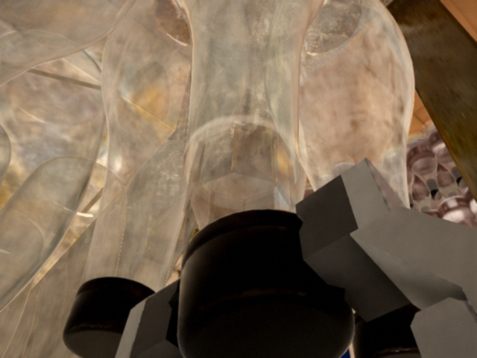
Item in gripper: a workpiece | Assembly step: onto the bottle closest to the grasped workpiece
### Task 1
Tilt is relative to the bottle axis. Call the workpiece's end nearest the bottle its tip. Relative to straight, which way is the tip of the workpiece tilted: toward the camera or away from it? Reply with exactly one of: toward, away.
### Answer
away
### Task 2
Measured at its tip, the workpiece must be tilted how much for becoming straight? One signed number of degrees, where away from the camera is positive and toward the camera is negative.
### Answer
-5°
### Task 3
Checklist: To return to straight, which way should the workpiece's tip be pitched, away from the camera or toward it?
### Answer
The tip should be pitched 5° toward the camera.
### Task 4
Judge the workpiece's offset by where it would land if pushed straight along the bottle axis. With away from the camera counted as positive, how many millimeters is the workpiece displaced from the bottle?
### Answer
2.5 mm
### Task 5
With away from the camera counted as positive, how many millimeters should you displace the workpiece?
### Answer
-2.5 mm
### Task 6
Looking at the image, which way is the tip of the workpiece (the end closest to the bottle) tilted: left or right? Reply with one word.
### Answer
left
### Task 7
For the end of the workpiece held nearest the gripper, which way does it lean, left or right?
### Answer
right
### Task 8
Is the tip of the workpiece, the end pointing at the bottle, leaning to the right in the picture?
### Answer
No
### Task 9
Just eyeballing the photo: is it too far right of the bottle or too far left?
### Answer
It's too far right.
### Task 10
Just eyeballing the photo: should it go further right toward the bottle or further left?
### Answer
It should go further left.
